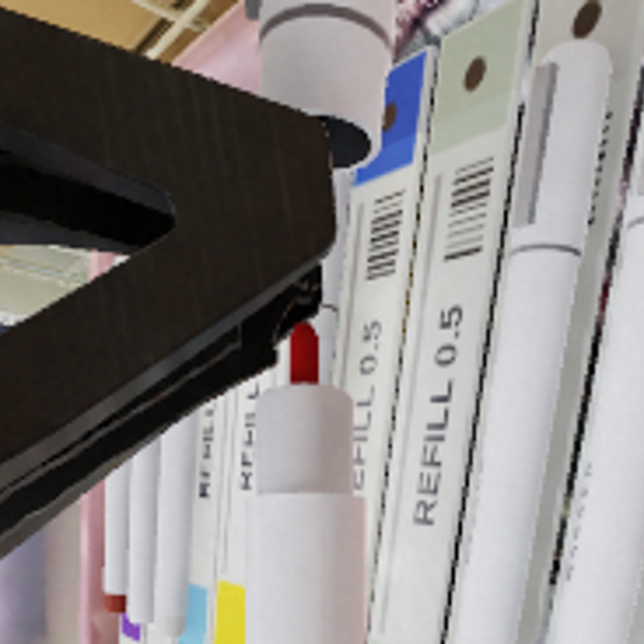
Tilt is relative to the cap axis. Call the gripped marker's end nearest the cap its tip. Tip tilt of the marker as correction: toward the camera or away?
As correction, the tip should be tilted 3° toward the camera.
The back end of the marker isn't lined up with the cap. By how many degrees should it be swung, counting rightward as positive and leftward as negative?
-5°
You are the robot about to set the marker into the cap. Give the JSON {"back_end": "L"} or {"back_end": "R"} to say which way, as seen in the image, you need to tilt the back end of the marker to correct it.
{"back_end": "L"}
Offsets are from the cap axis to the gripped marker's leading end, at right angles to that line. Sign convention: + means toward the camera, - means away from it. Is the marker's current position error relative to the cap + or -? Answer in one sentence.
The error is +.
